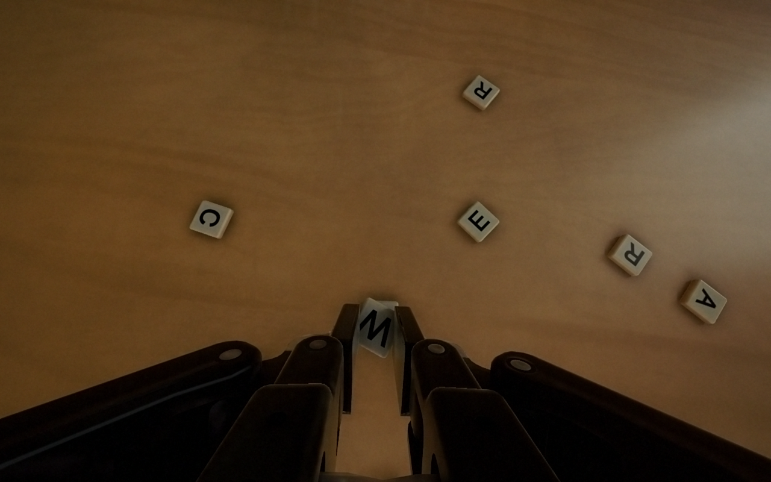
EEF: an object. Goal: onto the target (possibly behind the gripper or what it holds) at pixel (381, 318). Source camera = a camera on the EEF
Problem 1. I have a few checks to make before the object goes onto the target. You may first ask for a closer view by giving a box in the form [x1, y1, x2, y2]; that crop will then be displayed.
[300, 260, 400, 360]
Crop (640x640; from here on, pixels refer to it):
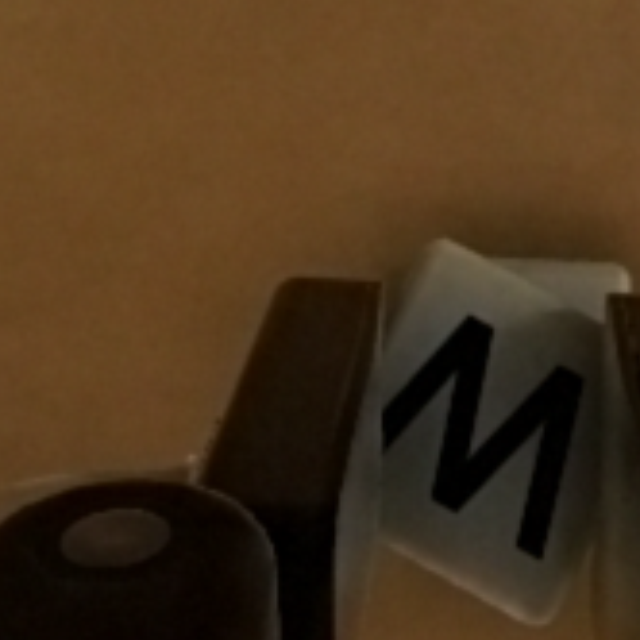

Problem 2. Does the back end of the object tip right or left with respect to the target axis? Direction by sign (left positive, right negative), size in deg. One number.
-1

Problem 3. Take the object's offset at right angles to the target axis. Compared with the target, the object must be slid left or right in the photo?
Right

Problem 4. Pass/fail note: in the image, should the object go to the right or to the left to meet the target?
To the right

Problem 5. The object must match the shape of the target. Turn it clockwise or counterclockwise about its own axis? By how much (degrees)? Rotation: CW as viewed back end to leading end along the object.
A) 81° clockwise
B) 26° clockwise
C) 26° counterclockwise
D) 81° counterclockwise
C

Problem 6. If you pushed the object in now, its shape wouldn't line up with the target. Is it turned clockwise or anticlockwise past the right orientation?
It's turned clockwise past it.
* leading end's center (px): (487, 422)

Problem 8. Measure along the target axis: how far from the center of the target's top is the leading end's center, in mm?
Hard to tell from nearly end-on: roughly 18 to 34 mm. A side view would help.
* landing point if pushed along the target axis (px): (490, 376)
